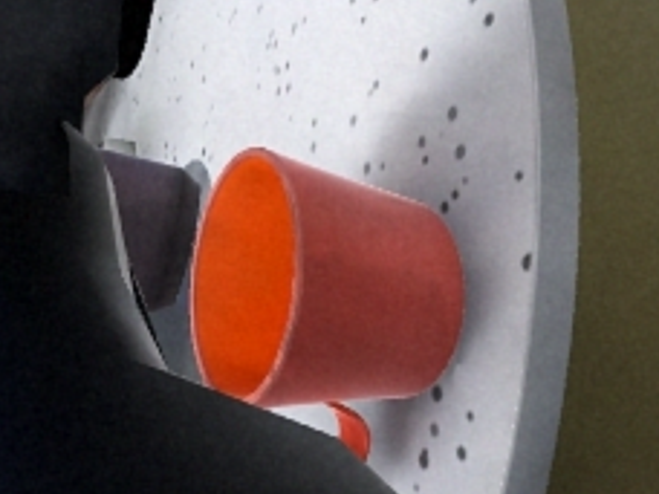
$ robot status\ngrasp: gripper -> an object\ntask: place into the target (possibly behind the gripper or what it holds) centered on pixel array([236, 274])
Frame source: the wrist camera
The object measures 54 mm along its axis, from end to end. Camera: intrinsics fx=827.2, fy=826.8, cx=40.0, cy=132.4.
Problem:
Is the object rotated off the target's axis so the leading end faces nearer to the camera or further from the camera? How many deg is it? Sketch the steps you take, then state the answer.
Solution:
If it were straight, the object would be seen about 70° from end-on
It's seen about 85° from end-on
Its rear end leans 85 - 70 = 15° further from the camera, so its leading end points nearer to the camera
=> nearer, 15 degrees
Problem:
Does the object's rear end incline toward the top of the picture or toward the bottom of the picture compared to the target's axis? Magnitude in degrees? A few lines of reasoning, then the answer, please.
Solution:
Leading end at (185, 245)
10 mm back along its center line: (133, 231)
If it were straight, that would be at (134, 237)
The difference has a component of 6.1 px toward the top of the picture
At about 5.4 px/mm, that's 6.1 / 5.4 = 1.1 mm
Its rear end leans asin(1.1 / 10) = 6° that way, so its leading end points toward the bottom of the picture
=> up, 6 degrees
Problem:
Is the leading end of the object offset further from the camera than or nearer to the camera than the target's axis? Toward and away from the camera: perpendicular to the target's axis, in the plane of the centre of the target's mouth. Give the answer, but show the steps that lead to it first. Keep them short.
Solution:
Leading end at (185, 245), target at (236, 274)
Gap along the axis ≈ 22.8 mm
Pushed straight in, it lands at (299, 260)
Its miss has a component of 61.5 px nearer to the camera
Scale that way ≈ 2.11 px/mm
Offset = 61.5 / 2.11 = 29.1 mm
=> nearer
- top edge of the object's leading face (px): (200, 180)
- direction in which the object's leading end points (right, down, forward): [0.97, 0.23, -0.11]
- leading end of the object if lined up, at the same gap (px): (138, 261)
